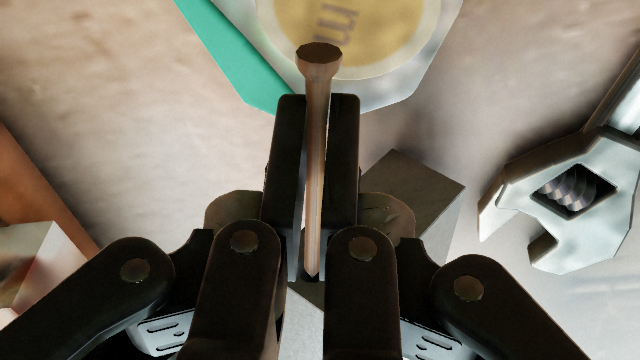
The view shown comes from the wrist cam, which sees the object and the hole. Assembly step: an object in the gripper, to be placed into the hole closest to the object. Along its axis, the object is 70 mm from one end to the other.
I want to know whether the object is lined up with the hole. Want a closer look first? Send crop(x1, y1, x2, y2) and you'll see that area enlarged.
crop(250, 210, 380, 340)
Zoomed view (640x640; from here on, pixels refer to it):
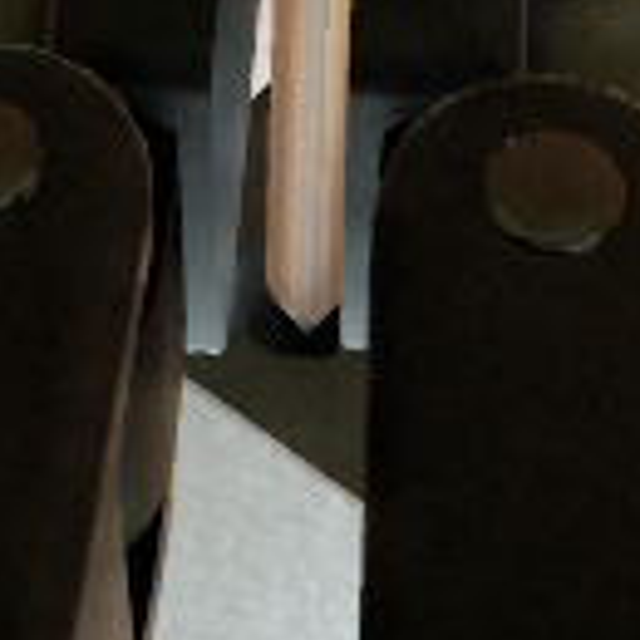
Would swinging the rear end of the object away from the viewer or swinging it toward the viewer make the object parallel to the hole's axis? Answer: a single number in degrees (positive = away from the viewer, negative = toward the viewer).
-5.6
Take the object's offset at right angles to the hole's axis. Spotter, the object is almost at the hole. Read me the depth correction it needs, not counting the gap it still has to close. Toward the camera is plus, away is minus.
-3.4 mm
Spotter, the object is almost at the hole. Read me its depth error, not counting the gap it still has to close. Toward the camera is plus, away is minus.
+3.4 mm
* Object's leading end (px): (305, 333)
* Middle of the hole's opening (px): (306, 292)
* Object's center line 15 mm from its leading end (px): (311, 148)
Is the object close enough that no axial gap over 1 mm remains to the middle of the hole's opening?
Yes
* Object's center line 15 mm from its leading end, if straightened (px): (310, 168)
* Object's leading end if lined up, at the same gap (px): (306, 285)
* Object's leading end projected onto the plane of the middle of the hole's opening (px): (305, 339)
